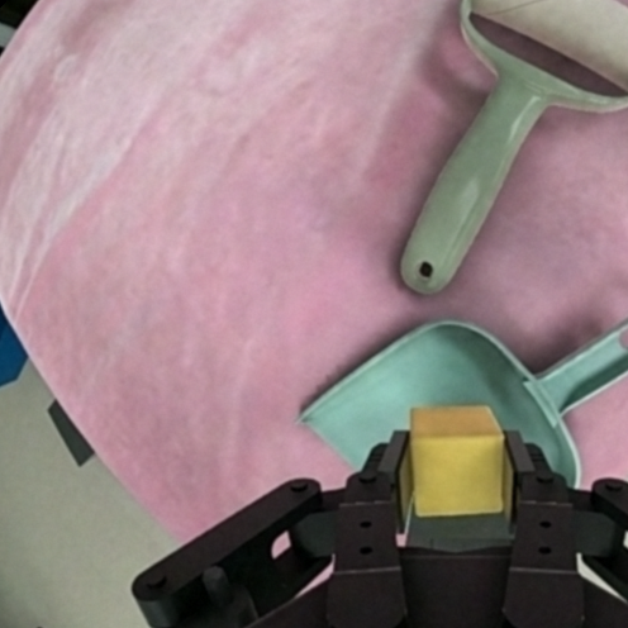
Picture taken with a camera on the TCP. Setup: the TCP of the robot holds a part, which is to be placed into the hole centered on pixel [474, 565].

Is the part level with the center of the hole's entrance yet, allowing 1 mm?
no

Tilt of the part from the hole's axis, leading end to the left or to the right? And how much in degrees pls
0°

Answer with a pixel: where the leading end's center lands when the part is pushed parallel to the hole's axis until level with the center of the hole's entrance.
(455, 533)

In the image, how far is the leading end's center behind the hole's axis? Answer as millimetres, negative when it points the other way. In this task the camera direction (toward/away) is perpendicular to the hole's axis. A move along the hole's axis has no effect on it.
21.0

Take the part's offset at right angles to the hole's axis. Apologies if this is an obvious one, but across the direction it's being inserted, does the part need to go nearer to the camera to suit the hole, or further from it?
nearer

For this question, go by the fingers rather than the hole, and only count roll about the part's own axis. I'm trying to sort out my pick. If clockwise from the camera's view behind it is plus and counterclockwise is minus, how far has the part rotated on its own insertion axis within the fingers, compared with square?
-6°

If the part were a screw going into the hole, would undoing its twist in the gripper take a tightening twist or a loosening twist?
It would take a tightening twist of 6 degrees.

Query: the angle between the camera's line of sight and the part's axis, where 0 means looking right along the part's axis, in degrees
60°

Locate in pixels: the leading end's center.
(455, 493)

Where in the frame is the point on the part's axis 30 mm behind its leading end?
(454, 423)

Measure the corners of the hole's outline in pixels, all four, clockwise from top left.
(430, 537), (514, 537), (526, 595), (425, 597)

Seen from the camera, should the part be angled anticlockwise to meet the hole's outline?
No
